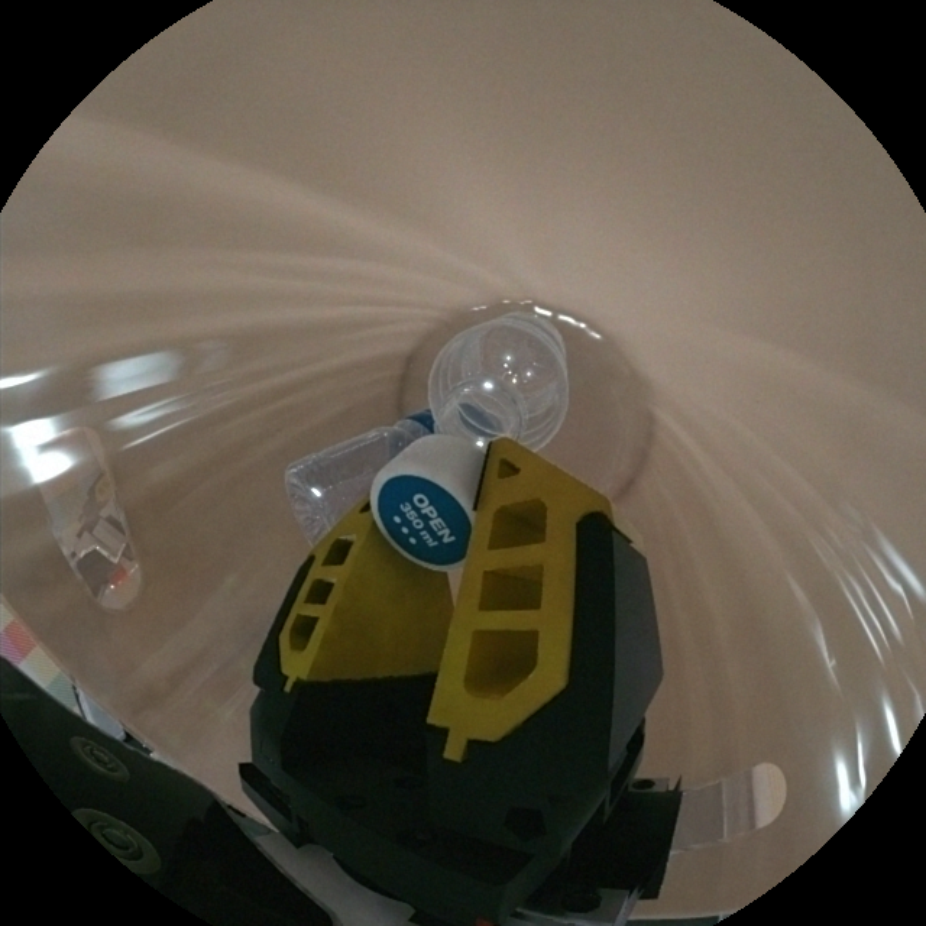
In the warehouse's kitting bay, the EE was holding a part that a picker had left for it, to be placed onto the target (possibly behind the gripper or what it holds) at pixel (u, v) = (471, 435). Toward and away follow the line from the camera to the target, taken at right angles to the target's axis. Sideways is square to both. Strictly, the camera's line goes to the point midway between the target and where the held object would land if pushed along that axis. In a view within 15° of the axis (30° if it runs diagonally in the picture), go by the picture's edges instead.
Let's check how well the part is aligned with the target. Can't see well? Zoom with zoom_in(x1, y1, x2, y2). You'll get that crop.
zoom_in(360, 350, 580, 570)
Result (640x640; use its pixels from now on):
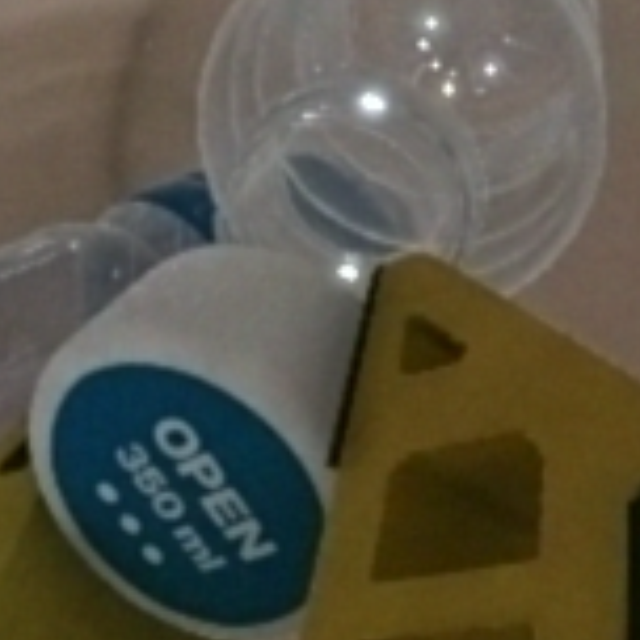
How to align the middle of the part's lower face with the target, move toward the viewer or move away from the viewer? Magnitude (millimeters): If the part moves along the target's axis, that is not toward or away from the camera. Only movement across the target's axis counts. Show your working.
Leading end at (264, 407), target at (322, 248)
Gap along the axis ≈ 30.8 mm
Pushed straight on, it lands at (343, 267)
Its miss has a component of 5.4 px away from the viewer
Scale that way ≈ 8.01 px/mm
Offset = 5.4 / 8.01 = 0.7 mm
Answer: Toward, 0.7 mm
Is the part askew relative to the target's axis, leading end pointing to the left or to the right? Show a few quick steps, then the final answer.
Leading end at (264, 407)
10 mm back along its center line: (210, 470)
If it were straight, that would be at (227, 471)
The difference has a component of 15.7 px to the left
At about 12.64 px/mm, that's 15.7 / 12.64 = 1.2 mm
Its tail end leans asin(1.2 / 10) = 7° that way, so its leading end points to the right
Answer: Right
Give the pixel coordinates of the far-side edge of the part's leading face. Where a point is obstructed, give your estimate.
(202, 510)
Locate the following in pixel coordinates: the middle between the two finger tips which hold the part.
(273, 320)
